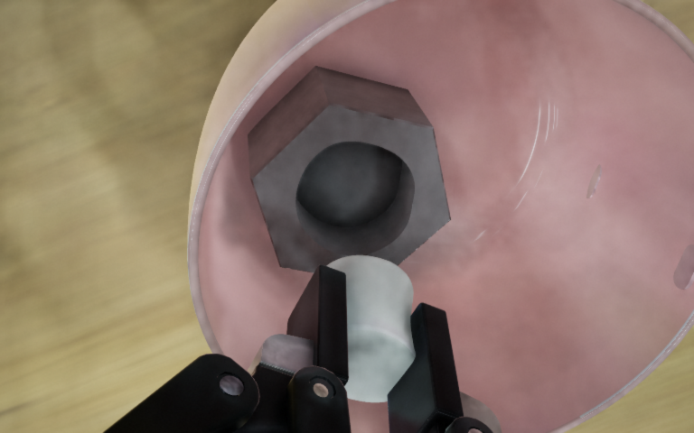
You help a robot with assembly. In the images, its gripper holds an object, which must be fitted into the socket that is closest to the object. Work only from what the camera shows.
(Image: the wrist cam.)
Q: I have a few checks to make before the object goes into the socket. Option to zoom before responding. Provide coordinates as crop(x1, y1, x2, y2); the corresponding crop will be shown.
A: crop(200, 30, 550, 380)
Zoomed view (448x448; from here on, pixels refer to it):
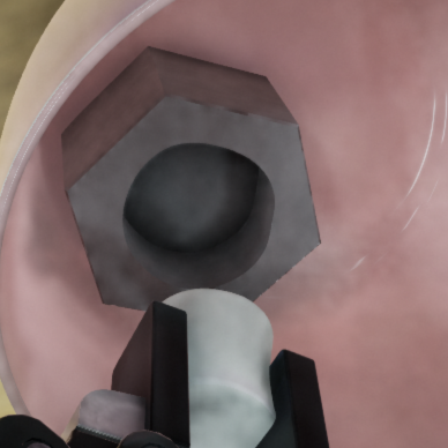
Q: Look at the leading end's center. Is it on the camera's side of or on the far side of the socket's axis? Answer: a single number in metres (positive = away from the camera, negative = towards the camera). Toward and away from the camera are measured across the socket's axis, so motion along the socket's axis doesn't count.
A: +0.0201
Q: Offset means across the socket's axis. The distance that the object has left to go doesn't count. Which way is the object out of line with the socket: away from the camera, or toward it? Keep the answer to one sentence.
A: It is out of line away from the camera.
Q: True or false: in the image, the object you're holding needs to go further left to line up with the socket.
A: False
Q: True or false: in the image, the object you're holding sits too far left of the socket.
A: True
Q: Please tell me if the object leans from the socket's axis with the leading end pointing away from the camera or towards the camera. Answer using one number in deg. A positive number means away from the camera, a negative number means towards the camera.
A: -8
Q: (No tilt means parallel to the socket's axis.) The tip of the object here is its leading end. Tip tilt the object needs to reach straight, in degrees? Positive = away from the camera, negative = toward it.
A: +8°
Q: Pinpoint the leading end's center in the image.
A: (206, 332)
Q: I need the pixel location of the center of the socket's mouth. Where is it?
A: (197, 218)
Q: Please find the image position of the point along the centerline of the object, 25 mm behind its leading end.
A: (204, 421)
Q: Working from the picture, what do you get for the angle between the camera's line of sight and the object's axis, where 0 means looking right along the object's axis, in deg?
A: 44°
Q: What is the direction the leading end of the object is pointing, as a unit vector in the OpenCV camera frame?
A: [0.03, -0.62, 0.78]
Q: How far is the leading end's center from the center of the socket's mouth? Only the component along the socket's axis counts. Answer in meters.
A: 0.0138 m
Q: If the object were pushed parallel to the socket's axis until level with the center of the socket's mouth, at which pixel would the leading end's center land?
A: (196, 299)
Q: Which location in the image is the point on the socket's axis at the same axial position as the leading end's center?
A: (207, 248)
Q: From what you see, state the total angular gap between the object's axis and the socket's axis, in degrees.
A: 14°
